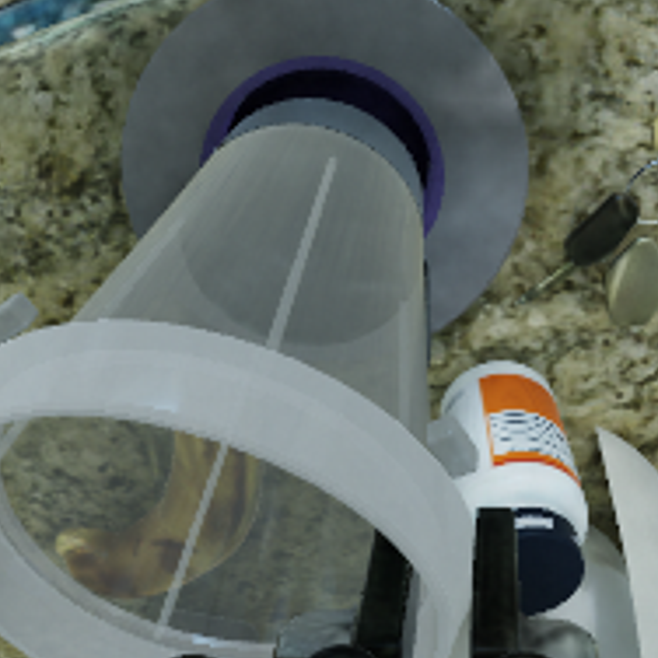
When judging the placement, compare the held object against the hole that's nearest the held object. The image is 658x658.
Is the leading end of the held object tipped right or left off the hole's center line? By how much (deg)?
1° right

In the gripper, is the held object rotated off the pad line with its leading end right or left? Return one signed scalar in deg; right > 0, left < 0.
0

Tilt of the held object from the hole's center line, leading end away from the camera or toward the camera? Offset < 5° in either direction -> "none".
Toward

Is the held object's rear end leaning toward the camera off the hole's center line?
No

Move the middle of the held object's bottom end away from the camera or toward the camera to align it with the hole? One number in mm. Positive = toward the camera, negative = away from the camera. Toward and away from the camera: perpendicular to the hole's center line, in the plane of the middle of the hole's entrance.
+4.4

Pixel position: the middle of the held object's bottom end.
(315, 197)

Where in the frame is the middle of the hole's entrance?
(320, 178)

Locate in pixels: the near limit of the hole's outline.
(354, 73)

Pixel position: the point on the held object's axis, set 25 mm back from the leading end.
(302, 234)

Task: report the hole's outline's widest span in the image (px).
221

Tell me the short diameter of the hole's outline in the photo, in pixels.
210

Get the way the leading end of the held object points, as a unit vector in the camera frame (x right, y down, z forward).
[0.16, -0.52, 0.84]

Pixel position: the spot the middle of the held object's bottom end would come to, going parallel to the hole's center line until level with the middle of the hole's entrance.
(317, 190)
